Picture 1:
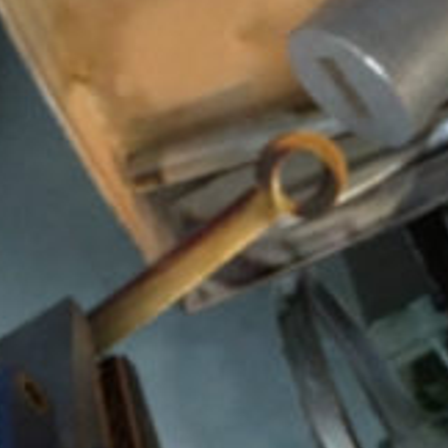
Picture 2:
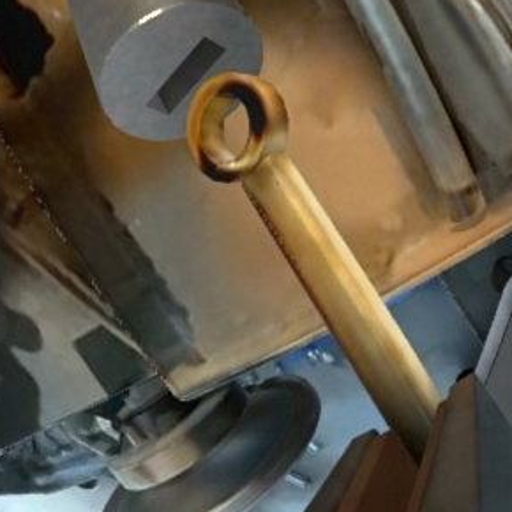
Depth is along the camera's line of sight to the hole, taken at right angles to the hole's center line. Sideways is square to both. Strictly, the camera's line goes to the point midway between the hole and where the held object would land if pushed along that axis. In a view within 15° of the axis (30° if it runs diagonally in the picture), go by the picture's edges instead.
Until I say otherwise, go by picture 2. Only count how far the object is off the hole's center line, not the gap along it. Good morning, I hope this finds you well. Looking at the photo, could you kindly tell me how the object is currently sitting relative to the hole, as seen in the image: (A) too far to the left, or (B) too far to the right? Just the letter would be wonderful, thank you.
B
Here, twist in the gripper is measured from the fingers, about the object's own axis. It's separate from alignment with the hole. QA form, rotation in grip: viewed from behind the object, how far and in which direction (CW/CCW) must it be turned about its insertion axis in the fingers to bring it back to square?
12° CW
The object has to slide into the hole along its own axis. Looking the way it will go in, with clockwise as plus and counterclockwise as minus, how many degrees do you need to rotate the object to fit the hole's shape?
+12°
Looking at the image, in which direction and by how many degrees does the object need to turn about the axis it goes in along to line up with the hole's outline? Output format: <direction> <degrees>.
clockwise 12
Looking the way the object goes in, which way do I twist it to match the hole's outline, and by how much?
Clockwise, 12°
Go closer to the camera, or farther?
Farther.
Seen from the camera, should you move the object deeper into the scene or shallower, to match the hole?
Deeper
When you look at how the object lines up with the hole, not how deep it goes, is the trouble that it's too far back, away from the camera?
No
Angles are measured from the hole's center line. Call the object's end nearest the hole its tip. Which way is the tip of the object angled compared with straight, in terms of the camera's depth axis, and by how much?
Toward the camera, 11°
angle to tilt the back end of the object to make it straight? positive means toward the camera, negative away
+11°
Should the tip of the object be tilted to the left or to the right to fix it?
The tip should be tilted to the right.
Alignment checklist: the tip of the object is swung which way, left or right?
left
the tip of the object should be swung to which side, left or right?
right
